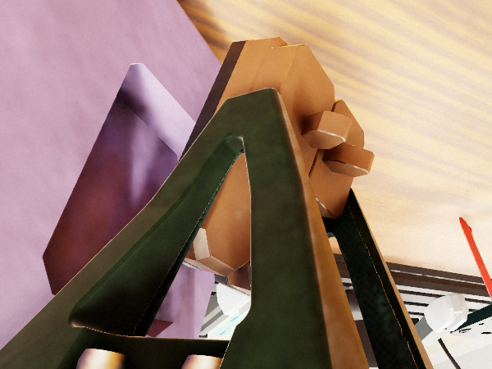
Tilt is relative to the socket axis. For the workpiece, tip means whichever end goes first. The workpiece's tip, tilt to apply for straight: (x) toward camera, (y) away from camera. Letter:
x
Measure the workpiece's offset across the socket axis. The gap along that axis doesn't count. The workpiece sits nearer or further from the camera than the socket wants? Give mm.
Further, 13.5 mm.
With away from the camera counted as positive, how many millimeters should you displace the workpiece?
-13.5 mm
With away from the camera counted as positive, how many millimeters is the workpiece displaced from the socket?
13.5 mm
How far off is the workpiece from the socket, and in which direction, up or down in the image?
9.0 mm up
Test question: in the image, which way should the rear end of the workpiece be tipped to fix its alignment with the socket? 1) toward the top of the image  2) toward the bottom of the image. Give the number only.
1
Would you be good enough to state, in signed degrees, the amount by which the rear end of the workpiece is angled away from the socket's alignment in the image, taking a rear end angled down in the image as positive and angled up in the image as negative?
+6°
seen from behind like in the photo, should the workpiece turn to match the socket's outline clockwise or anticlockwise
clockwise
